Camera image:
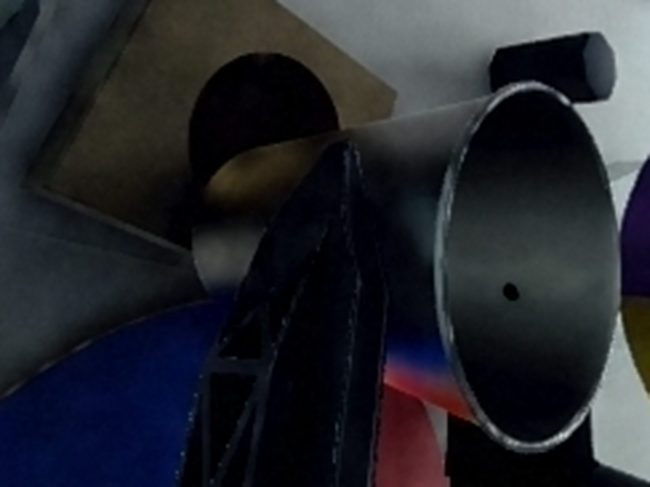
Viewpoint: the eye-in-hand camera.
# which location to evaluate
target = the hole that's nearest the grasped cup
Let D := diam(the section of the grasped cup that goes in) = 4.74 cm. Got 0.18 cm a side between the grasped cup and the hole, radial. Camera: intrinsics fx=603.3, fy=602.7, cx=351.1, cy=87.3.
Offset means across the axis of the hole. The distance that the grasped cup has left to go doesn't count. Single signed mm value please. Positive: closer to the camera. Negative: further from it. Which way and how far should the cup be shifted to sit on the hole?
-2.8
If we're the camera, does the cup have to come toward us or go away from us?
away from us
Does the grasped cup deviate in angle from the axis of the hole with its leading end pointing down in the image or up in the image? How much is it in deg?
1° down
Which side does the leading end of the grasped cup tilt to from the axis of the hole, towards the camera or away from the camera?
towards
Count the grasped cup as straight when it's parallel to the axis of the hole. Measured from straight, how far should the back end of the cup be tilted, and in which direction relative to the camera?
4°, toward the camera
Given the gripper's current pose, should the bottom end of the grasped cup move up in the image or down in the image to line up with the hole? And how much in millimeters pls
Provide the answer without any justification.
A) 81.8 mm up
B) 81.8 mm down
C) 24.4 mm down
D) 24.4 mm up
D
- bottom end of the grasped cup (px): (264, 230)
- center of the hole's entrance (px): (272, 141)
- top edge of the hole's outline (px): (276, 53)
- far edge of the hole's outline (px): (341, 147)
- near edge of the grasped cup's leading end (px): (190, 232)
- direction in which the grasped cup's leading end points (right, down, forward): [-0.70, 0.11, 0.71]
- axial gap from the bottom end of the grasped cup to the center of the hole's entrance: 2.9 mm
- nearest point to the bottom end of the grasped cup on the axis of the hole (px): (277, 140)
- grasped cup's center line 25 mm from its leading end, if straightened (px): (321, 238)
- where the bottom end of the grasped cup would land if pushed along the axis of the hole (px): (258, 229)
